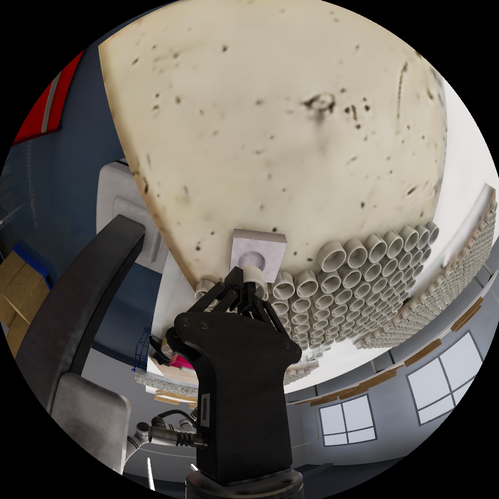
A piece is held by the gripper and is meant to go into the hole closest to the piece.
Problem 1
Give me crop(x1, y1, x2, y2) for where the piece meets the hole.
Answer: crop(190, 220, 290, 320)
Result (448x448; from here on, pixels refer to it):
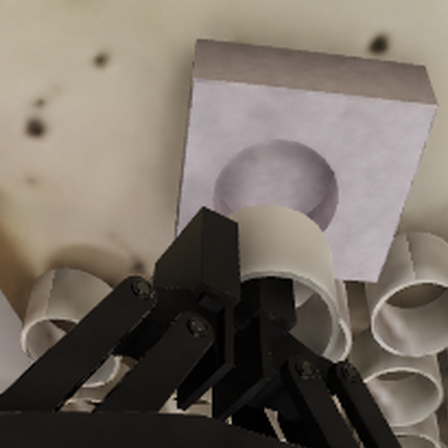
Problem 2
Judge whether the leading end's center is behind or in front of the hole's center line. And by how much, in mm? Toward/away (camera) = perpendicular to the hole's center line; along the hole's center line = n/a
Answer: 3.8 mm in front
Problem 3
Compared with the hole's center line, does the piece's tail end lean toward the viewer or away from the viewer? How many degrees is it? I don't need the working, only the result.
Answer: 1 degree toward
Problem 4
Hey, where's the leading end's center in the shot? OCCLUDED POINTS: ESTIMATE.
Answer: (264, 266)
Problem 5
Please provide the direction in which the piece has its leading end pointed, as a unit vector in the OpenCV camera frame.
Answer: [-0.03, -0.59, 0.81]
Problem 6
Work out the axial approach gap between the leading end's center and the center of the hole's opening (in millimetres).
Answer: 24.3
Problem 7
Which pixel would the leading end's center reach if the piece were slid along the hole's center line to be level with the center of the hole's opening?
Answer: (261, 189)
